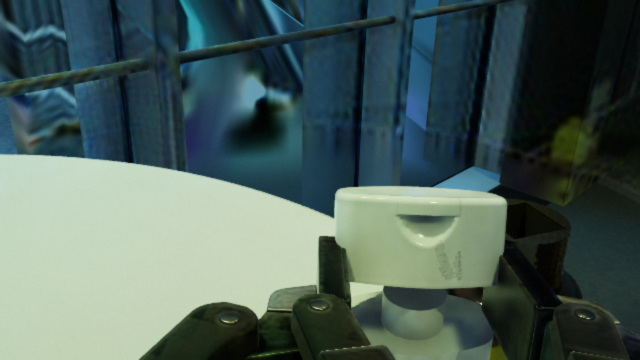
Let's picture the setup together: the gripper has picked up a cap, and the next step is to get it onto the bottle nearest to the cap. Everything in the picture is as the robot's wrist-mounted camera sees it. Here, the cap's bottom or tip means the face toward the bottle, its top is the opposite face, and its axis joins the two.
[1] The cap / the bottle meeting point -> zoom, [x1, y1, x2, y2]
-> [290, 120, 530, 360]
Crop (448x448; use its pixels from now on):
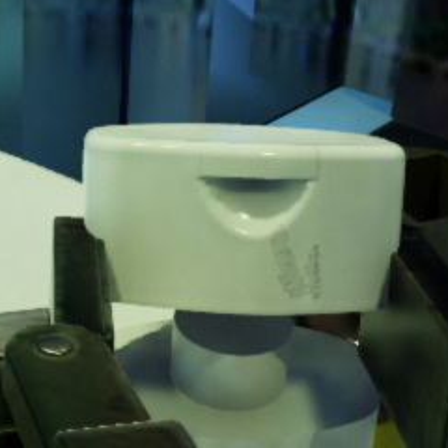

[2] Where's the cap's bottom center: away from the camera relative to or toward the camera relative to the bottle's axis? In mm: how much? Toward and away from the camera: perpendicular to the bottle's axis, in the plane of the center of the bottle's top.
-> Toward, 0.3 mm

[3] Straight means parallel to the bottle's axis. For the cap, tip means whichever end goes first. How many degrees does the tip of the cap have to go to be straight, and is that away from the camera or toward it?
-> 19.3°, away from the camera

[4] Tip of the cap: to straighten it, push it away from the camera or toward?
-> Away

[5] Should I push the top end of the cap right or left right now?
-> Right
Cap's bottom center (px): [234, 288]
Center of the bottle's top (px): [232, 318]
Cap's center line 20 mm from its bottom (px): [240, 156]
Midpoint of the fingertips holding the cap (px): [228, 281]
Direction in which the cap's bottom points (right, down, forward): [-0.03, 1.00, 0.09]
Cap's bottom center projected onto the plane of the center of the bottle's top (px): [231, 319]
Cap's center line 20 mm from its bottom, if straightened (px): [245, 170]
